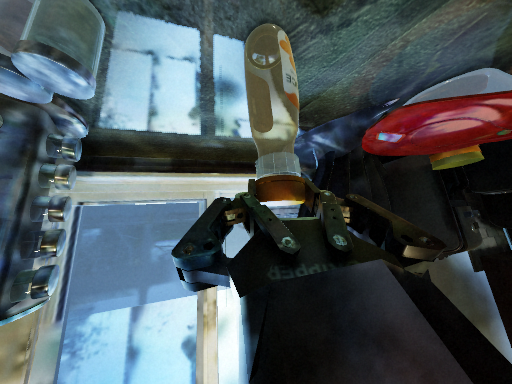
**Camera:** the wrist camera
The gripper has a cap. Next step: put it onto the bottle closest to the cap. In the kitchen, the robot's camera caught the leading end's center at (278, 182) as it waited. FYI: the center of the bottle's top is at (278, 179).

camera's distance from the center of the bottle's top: 16.5 cm
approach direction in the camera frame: [-0.07, -0.98, 0.20]
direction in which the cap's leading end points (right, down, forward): [-0.02, -0.98, 0.20]
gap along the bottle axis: 3.6 mm
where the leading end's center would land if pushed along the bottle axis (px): (278, 178)
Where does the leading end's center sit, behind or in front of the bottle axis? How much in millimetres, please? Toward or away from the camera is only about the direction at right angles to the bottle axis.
Can't tell exactly from this view: somewhere between 7.0 mm in front and 10.0 mm behind. A closer look or another angle would help.
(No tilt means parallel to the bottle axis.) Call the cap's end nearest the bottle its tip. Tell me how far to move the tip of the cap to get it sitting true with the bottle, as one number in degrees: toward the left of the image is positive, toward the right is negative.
3°
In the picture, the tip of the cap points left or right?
right
